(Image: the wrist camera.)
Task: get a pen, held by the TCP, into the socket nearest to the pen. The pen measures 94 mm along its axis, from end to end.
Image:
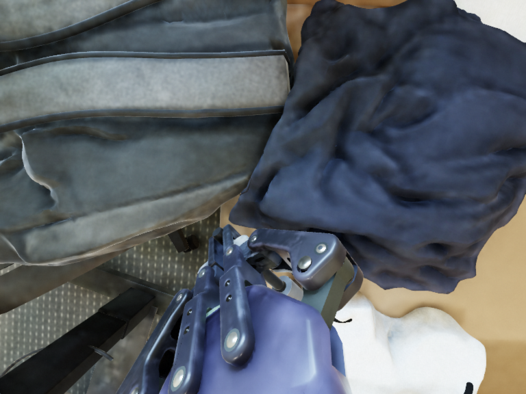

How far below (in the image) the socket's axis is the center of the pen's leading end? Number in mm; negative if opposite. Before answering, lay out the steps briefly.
Leading end at [279, 285], socket at [281, 286]
Gap along the axis ≈ 5.4 mm
Pushed straight in, it lands at [282, 288]
Its miss has a component of 0.4 px down in the image
Scale that way ≈ 1.0 px/mm
Offset = 0.4 / 1.0 = 0.4 mm
Answer: +0.4
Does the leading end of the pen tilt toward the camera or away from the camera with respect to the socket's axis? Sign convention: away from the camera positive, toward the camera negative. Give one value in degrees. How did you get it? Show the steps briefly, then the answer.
Leading end at [279, 285]
50 mm back along its center line: [250, 260]
If it were straight, that would be at [250, 259]
The difference has a component of 0.5 px toward the camera
At about 0.66 px/mm, that's 0.5 / 0.66 = 0.8 mm
Its back end leans asin(0.8 / 50) = 1° that way, so its leading end points away from the camera
Answer: +1
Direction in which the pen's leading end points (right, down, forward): [0.58, 0.67, 0.47]
